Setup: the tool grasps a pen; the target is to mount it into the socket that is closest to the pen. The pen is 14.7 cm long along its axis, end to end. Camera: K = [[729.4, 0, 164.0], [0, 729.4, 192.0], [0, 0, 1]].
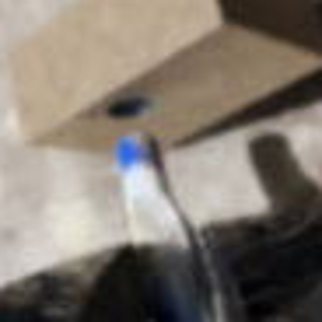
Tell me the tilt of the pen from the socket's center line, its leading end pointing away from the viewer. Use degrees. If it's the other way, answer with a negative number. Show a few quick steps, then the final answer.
If it were straight, the pen would be seen about 71° from end-on
It's seen about 60° from end-on
Its tail end leans 71 - 60 = 11° toward the viewer, so its leading end points away from the viewer
Answer: +11
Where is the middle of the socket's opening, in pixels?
(130, 108)
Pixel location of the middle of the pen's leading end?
(136, 137)
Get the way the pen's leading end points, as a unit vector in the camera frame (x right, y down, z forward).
[-0.20, -0.88, 0.43]
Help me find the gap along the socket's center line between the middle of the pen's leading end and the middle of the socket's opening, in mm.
6.1 mm
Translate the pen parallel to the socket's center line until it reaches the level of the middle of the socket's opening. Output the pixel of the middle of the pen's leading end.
(130, 111)
